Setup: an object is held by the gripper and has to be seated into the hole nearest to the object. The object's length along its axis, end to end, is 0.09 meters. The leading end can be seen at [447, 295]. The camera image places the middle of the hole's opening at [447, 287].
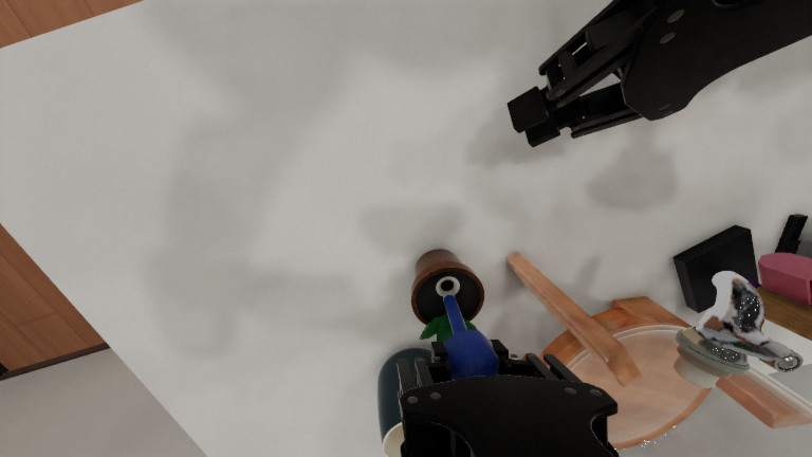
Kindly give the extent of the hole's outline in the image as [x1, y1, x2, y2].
[439, 279, 456, 294]

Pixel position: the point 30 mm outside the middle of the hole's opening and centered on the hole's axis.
[455, 307]

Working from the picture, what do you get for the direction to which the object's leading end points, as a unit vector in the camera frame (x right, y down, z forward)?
[-0.04, -0.32, 0.95]

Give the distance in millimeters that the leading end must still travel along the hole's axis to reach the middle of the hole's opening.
3.1 mm

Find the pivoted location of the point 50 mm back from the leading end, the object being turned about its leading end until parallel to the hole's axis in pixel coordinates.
[462, 335]

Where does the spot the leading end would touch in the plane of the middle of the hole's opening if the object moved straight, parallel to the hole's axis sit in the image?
[447, 293]

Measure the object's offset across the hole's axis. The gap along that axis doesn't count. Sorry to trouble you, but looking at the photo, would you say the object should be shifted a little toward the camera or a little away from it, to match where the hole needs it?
toward

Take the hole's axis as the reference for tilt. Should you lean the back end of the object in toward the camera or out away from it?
away

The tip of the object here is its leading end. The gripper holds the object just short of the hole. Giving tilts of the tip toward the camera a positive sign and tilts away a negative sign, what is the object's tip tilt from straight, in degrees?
-2.1°

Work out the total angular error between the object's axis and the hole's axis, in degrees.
2.2 deg
